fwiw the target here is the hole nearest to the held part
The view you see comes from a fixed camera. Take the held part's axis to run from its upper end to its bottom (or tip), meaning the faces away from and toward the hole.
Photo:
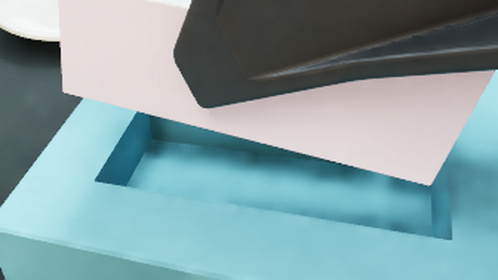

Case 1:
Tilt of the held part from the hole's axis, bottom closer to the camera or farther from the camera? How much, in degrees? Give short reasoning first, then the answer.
If it were straight, the held part would be seen about 58° from end-on
It's seen about 57° from end-on
Its upper end leans 58 - 57 = 1° closer to the camera, so its bottom points farther from the camera
Final answer: Farther, 1°
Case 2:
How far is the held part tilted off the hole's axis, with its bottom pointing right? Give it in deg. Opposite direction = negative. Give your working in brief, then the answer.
Bottom at [249, 87]
10 mm back along its center line: [258, 45]
If it were straight, that would be at [250, 44]
The difference has a component of 8.6 px right
At about 5.24 px/mm, that's 8.6 / 5.24 = 1.6 mm
Its upper end leans asin(1.6 / 10) = 9° that way, so its bottom points left
Final answer: -9
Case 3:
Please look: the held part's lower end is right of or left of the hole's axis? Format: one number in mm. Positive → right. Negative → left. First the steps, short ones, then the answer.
Bottom at [249, 87], hole at [268, 153]
Gap along the axis ≈ 16.8 mm
Pushed straight in, it lands at [248, 150]
Its miss has a component of 20.2 px left
Scale that way ≈ 4.57 px/mm
Offset = 20.2 / 4.57 = 4.4 mm
Final answer: -4.4
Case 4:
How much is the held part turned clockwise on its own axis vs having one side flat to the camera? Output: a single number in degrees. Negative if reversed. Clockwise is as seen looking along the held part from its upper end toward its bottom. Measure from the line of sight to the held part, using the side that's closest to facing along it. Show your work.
Across its bottom, its midline runs from [96, 52] to [428, 128]
Square to the camera, that would run from [91, 58] to [427, 119]
So it's rolled about 5° clockwise
Final answer: 5
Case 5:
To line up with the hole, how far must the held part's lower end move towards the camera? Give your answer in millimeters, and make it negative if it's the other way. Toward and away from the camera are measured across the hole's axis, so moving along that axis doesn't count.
0.8
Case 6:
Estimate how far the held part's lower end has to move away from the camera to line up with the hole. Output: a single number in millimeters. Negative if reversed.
-0.8
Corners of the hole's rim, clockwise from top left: [146, 95], [445, 125], [452, 240], [93, 181]
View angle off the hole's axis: 51°
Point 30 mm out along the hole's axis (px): [274, 30]
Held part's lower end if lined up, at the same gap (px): [271, 89]
